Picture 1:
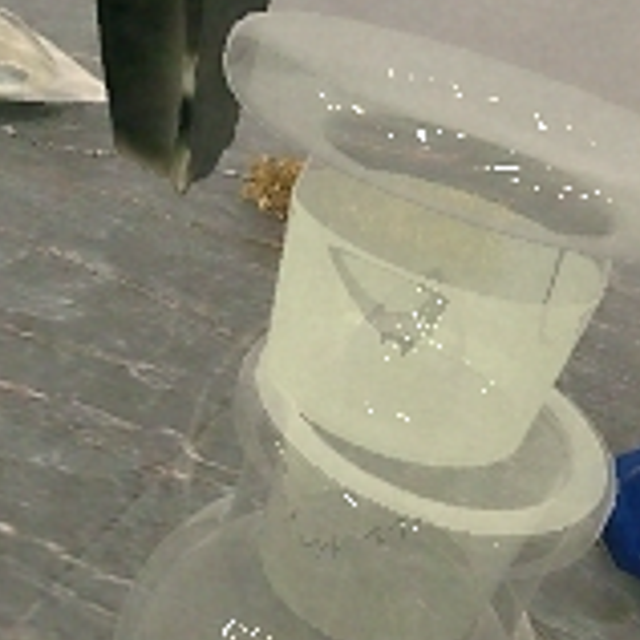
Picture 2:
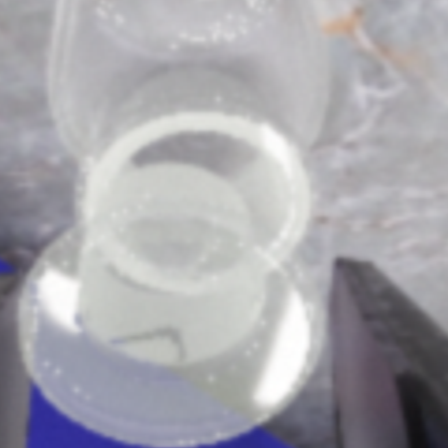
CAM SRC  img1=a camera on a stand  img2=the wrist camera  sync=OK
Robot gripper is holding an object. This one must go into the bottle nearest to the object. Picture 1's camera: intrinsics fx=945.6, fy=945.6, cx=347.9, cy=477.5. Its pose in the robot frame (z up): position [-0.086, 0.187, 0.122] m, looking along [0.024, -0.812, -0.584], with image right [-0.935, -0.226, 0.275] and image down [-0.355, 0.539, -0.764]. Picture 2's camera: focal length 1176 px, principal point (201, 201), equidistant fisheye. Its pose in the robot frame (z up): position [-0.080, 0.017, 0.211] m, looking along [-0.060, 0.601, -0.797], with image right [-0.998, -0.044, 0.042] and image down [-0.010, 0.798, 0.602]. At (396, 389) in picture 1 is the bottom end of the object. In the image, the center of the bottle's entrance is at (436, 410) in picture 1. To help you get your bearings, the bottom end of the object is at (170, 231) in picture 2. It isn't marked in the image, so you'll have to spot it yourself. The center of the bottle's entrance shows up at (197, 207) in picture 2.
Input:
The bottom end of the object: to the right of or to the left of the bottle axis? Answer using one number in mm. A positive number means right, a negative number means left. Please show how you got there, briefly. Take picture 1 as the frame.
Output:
Leading end at (396, 389), bottle at (436, 410)
Gap along the axis ≈ 2.1 mm
Pushed straight in, it lands at (388, 409)
Its miss has a component of 44.6 px left
Scale that way ≈ 11.72 px/mm
Offset = 44.6 / 11.72 = 3.8 mm
Final answer: -3.8

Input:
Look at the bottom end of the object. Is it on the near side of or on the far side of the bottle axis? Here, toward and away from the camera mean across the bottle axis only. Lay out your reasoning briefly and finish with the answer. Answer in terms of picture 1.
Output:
Picture 1: leading end at (396, 389), bottle at (436, 410)
Picture 2: leading end at (170, 231), bottle at (197, 207)
Let g be the gap along the axis, d the offset away from picture 1's camera, and s the offset to the right in picture 1
s ≈ -3.8 mm
In picture 1 it looks 0.4 mm out along the axis: 0.87 g + 0.5 d + 0.01 s = 0.4
In picture 2 it looks 3.2 mm out along the axis: 0.61 g - 0.79 d + 0.09 s = 3.2
Solving: g = 2.1 mm, d = -2.8 mm
Final answer: near side

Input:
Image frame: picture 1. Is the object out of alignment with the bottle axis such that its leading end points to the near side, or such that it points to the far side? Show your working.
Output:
If it were straight, the object would be seen about 60° from end-on
It's seen about 64° from end-on
Its tail end leans 64 - 60 = 4° to the far side, so its leading end points to the near side
Final answer: near side
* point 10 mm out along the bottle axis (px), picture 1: (476, 310)
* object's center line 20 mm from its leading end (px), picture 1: (479, 151)
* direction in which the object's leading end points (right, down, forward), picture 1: [-0.27, 0.81, 0.52]
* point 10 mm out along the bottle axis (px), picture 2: (200, 253)
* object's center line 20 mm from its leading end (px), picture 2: (170, 322)
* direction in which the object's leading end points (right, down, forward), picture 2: [-0.03, -0.54, 0.84]
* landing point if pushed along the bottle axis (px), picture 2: (169, 222)

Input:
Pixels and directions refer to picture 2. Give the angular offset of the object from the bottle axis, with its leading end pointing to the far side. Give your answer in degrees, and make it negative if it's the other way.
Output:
4
